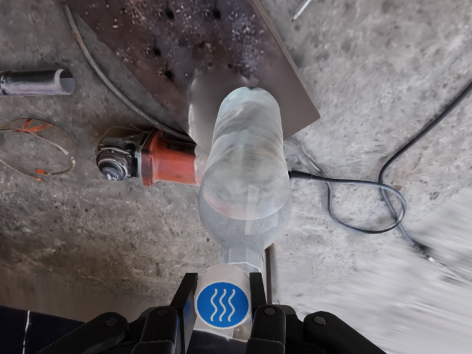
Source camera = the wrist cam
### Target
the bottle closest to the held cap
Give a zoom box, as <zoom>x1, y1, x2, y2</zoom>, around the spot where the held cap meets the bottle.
<zoom>140, 210, 280, 350</zoom>
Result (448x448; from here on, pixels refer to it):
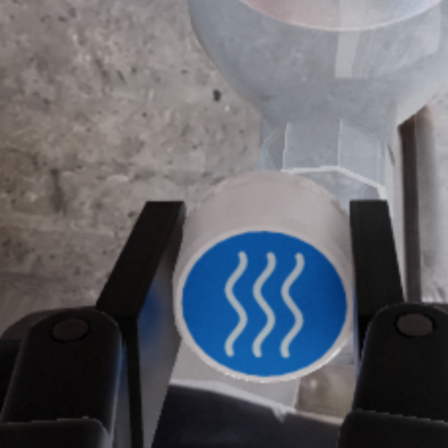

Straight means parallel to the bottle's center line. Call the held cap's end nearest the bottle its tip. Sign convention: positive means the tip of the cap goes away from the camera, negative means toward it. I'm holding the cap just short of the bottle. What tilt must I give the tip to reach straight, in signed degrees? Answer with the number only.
-27

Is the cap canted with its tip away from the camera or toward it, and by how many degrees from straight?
Tip away from the camera, 27°

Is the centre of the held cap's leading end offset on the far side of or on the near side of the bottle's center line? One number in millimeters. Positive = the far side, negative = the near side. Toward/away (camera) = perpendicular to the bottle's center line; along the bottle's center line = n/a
-0.3

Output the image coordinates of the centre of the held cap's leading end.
(268, 252)

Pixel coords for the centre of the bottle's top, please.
(324, 205)

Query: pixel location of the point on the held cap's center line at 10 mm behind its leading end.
(265, 289)

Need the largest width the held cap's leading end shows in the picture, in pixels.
179 px

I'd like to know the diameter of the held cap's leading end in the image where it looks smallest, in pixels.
159 px

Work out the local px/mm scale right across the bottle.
5.4

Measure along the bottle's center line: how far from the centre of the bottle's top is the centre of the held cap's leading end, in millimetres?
10.1 mm

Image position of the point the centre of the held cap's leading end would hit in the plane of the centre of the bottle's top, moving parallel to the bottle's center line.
(274, 200)

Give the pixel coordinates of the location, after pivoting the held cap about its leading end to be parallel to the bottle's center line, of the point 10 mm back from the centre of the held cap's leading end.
(262, 309)
